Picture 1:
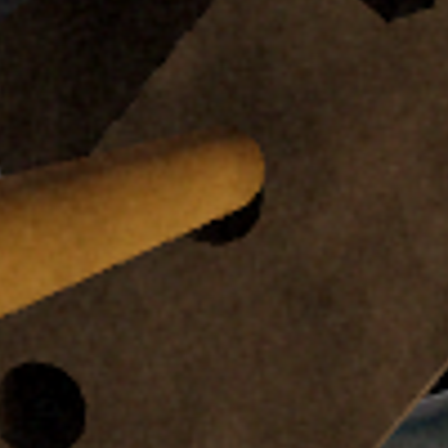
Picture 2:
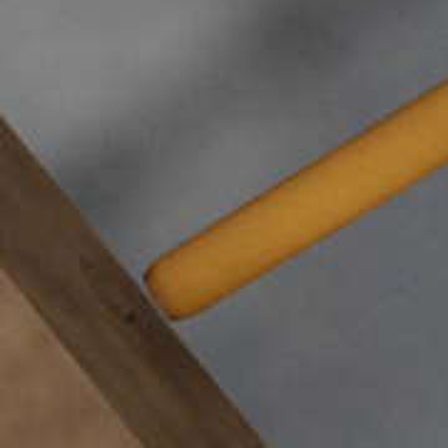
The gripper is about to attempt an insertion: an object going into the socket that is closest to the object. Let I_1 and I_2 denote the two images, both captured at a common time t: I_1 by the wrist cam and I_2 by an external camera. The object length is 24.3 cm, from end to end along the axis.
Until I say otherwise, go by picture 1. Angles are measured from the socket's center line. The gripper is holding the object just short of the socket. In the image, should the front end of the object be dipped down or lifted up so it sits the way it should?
up

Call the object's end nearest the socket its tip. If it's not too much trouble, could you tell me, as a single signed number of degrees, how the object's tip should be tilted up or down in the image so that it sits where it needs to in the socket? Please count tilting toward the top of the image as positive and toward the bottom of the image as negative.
+10°

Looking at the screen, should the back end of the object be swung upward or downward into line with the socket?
downward

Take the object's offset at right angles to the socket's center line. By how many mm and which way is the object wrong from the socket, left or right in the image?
1.7 mm right

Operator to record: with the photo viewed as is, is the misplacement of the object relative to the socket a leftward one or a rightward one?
Rightward

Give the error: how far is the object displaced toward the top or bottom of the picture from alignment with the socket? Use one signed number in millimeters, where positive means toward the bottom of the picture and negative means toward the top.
-3.2 mm

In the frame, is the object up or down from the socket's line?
It's up from the line in the frame.
